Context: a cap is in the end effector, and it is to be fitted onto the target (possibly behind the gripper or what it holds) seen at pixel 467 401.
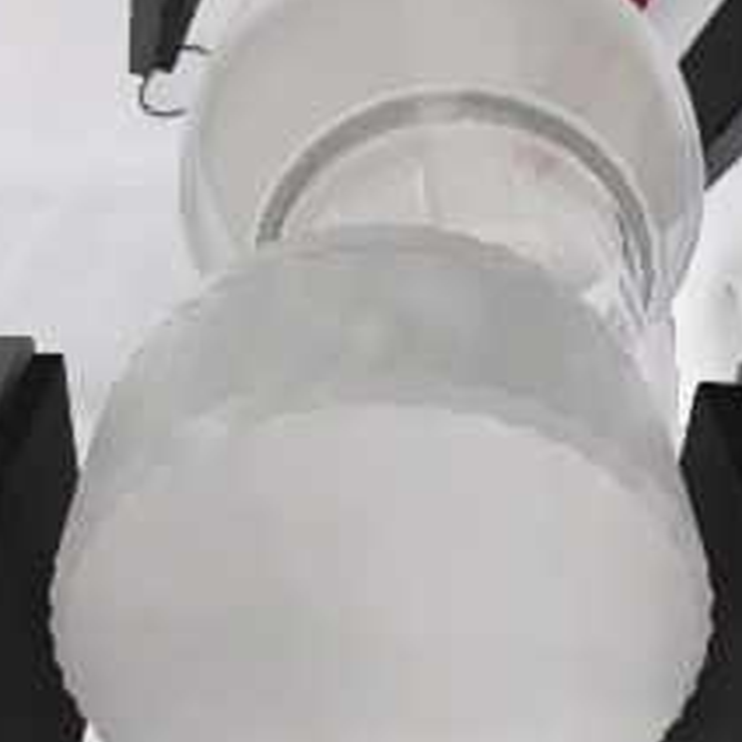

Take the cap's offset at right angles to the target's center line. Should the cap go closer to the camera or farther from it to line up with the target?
Farther

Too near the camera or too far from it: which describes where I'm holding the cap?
Too near the camera.

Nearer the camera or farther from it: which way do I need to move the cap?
Farther from it.

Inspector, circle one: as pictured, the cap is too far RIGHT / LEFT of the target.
Left

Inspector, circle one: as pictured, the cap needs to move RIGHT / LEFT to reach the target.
Right

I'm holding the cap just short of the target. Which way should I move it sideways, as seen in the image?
Right.
